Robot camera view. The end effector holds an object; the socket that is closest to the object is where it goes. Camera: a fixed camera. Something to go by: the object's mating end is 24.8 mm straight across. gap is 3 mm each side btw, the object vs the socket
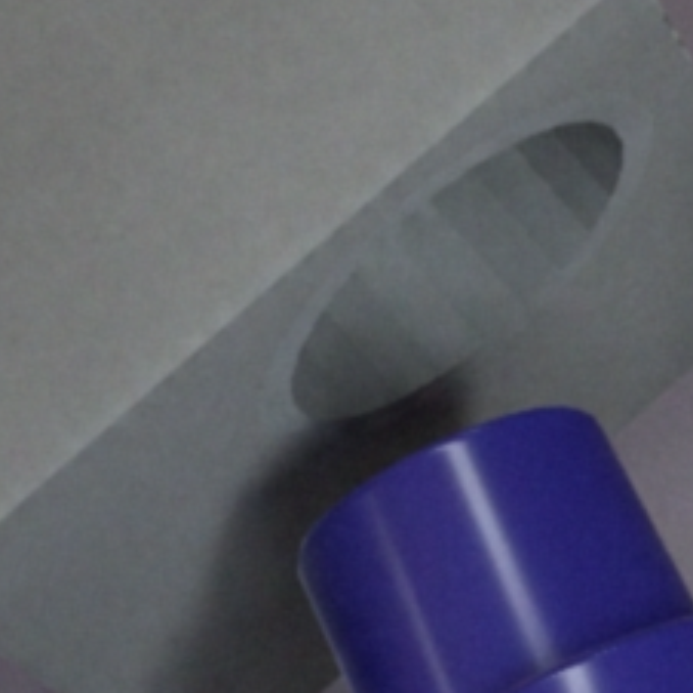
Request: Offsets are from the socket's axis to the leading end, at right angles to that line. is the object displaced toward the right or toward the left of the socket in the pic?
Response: toward the left

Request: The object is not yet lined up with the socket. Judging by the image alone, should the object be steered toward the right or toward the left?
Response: Toward the right

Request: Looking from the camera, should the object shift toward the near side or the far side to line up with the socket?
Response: Near side

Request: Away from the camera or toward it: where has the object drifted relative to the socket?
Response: Away from it

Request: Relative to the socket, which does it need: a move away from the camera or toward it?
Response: toward

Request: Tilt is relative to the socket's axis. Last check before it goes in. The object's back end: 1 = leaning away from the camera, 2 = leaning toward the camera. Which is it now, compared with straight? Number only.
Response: 1

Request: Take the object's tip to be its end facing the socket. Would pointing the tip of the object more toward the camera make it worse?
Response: Yes

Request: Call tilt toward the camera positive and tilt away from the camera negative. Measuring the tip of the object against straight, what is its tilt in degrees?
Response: +3°

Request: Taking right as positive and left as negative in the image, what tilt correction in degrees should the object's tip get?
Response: -14°

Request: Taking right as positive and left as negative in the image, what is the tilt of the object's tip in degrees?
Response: 14°
